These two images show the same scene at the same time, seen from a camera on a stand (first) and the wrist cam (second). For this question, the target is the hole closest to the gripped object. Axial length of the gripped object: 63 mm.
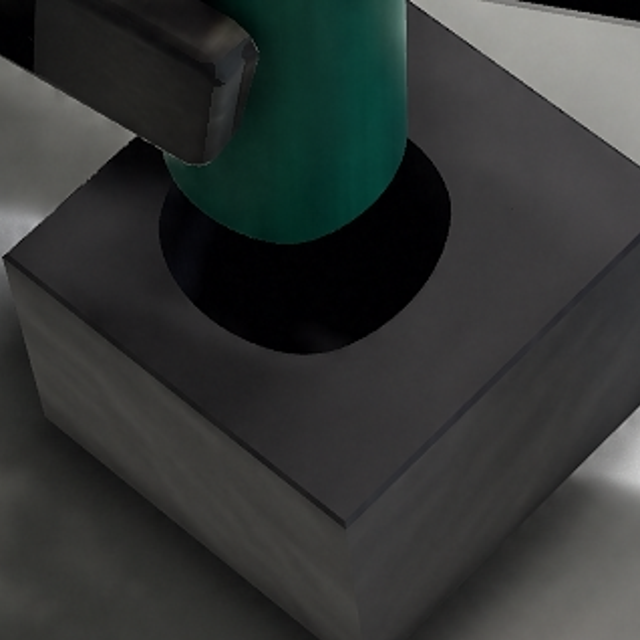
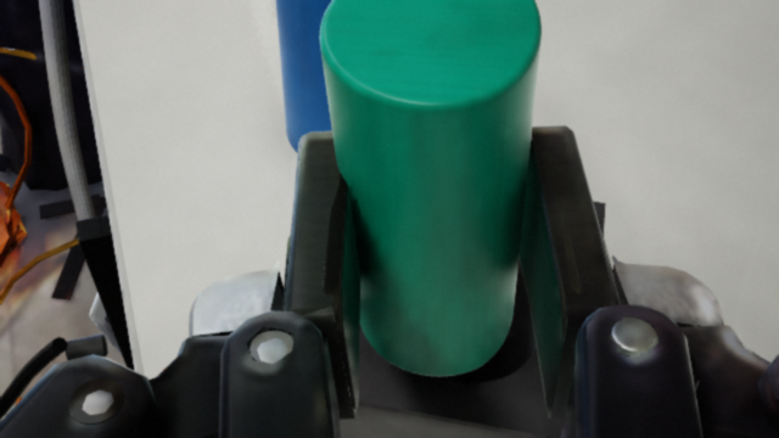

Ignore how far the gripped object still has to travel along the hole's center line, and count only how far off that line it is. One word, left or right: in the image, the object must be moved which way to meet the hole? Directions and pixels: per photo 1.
right
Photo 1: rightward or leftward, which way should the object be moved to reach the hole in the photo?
rightward
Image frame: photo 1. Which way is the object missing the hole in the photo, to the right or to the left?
It's missing it to the left.
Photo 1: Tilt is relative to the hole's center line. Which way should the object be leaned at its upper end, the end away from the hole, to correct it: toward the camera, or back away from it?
Toward the camera
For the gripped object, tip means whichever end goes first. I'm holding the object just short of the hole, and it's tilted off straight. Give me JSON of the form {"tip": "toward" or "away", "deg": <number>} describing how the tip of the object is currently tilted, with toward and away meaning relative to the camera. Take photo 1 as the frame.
{"tip": "toward", "deg": 3}
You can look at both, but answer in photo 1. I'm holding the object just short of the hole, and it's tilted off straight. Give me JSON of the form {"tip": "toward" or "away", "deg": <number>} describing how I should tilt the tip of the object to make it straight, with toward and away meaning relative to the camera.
{"tip": "away", "deg": 3}
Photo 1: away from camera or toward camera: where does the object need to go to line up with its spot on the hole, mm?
toward camera, 7.2 mm
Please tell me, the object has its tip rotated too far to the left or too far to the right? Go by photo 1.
Too far to the left.
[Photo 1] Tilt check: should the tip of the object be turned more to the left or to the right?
right
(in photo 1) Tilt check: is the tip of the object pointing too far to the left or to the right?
left
